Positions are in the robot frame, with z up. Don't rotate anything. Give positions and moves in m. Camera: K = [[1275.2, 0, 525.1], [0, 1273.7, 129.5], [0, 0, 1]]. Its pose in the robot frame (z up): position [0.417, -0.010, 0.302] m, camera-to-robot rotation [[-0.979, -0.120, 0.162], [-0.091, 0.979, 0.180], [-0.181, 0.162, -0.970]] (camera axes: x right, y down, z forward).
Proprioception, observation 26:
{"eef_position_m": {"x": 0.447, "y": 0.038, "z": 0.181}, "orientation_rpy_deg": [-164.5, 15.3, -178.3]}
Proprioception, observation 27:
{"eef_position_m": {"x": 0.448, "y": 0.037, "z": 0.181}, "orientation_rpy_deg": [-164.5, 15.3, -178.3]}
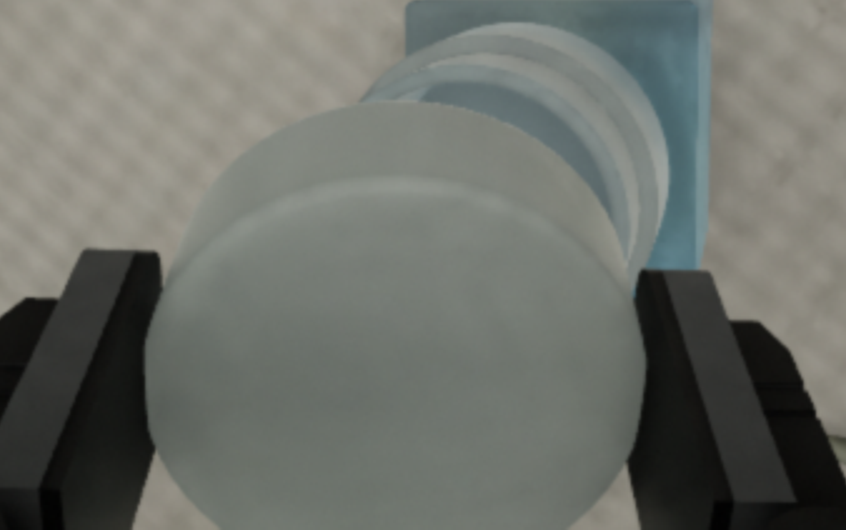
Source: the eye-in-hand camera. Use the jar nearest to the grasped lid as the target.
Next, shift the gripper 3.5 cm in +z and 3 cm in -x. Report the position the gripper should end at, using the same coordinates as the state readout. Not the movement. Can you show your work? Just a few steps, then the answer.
Now at {"x": 0.448, "y": 0.037, "z": 0.181}
Move by {"x": -0.030, "y": 0.000, "z": 0.035}
x: 0.448 - 0.030 = 0.418
y: 0.037 + 0.000 = 0.037
z: 0.181 + 0.035 = 0.216
Final answer: {"x": 0.418, "y": 0.037, "z": 0.216}
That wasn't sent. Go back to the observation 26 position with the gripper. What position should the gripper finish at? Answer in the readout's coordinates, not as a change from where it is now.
{"x": 0.447, "y": 0.038, "z": 0.181}
